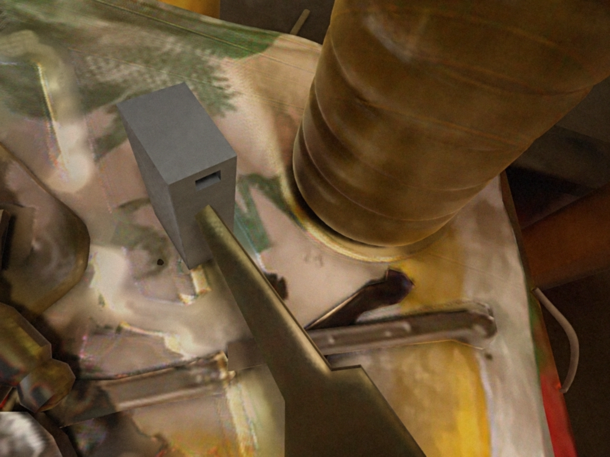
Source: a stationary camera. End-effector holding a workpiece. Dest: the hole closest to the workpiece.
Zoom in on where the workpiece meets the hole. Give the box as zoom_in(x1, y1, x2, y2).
zoom_in(110, 160, 300, 350)
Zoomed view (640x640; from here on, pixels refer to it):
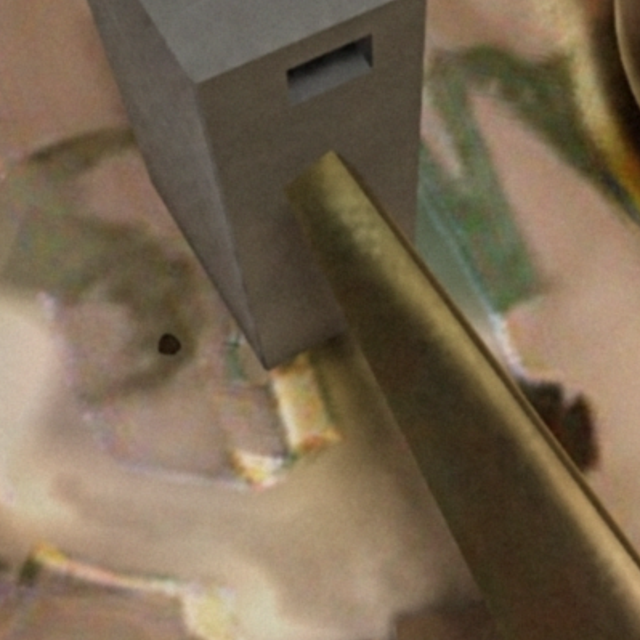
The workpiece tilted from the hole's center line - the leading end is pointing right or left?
right
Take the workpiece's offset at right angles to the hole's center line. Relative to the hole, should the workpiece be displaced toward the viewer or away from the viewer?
Away from the viewer
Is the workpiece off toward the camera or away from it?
toward
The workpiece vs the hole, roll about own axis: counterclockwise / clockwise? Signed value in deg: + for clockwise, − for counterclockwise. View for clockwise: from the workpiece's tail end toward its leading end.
-24
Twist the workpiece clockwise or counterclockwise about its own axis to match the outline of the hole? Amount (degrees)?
clockwise, 24°
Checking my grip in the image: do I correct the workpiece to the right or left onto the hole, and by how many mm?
Right, 5.5 mm
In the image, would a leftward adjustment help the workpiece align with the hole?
No
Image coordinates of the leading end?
[318, 175]
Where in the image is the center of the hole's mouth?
[331, 70]
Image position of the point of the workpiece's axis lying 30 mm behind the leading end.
[521, 507]
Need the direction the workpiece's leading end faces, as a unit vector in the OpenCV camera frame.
[-0.55, -0.79, 0.26]
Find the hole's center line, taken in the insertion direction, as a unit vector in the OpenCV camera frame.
[-0.57, -0.78, 0.26]
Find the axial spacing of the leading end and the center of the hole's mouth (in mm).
11.4 mm
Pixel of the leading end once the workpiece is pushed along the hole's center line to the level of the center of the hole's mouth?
[245, 64]
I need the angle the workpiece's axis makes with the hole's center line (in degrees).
2°
